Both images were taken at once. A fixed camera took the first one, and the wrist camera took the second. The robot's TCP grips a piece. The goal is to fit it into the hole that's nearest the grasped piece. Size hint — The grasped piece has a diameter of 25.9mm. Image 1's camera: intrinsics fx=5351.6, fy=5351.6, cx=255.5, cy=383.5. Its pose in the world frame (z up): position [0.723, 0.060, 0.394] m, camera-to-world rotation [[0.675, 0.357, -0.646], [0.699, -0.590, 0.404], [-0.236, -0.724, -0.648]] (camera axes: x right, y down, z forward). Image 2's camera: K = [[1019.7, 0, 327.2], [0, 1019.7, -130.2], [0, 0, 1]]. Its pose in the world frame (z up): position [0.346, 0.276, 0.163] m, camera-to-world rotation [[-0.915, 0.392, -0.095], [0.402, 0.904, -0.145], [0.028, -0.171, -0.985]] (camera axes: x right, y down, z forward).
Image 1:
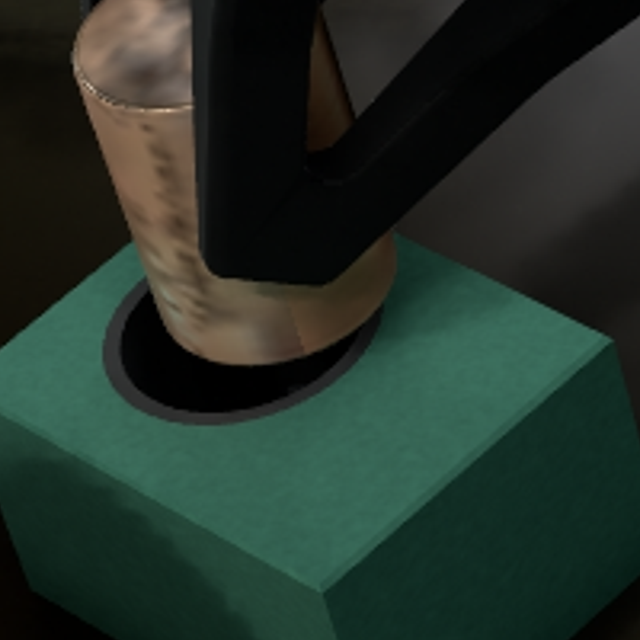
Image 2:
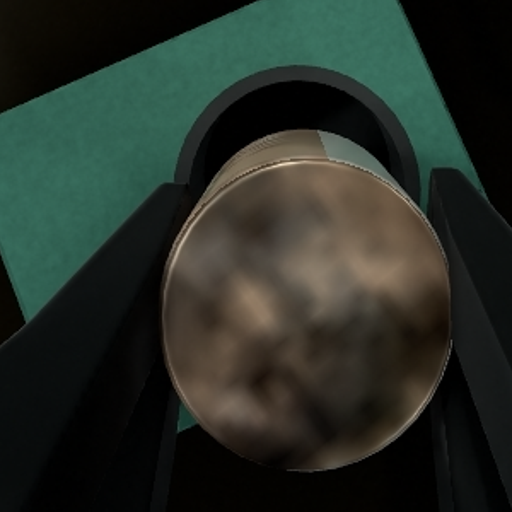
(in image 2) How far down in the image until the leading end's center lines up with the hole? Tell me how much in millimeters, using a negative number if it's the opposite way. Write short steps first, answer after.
Leading end at (302, 239), hole at (297, 191)
Gap along the axis ≈ 2.4 mm
Pushed straight in, it lands at (302, 235)
Its miss has a component of 44.4 px down in the image
Scale that way ≈ 8.44 px/mm
Offset = 44.4 / 8.44 = 5.3 mm
Answer: -5.3

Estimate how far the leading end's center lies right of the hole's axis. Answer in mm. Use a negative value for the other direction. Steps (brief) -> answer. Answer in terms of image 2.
Leading end at (302, 239), hole at (297, 191)
Gap along the axis ≈ 2.4 mm
Pushed straight in, it lands at (302, 235)
Its miss has a component of 5.4 px right
Scale that way ≈ 8.1 px/mm
Offset = 5.4 / 8.1 = 0.7 mm
Answer: 0.7

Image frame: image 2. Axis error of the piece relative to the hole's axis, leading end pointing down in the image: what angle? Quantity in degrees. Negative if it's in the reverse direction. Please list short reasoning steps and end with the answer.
Leading end at (302, 239)
30 mm back along its center line: (306, 296)
If it were straight, that would be at (304, 299)
The difference has a component of 4.0 px up in the image
At about 11.51 px/mm, that's 4.0 / 11.51 = 0.3 mm
Its tail end leans asin(0.3 / 30) = 1° that way, so its leading end points down in the image
Answer: 1
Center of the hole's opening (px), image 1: (242, 325)
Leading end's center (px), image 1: (280, 285)
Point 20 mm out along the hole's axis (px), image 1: (196, 183)
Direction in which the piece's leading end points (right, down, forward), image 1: [0.25, 0.72, 0.64]
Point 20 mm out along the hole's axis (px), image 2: (297, 217)
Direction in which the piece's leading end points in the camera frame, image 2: [-0.04, 0.18, 0.98]
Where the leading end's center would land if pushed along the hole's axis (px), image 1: (285, 302)
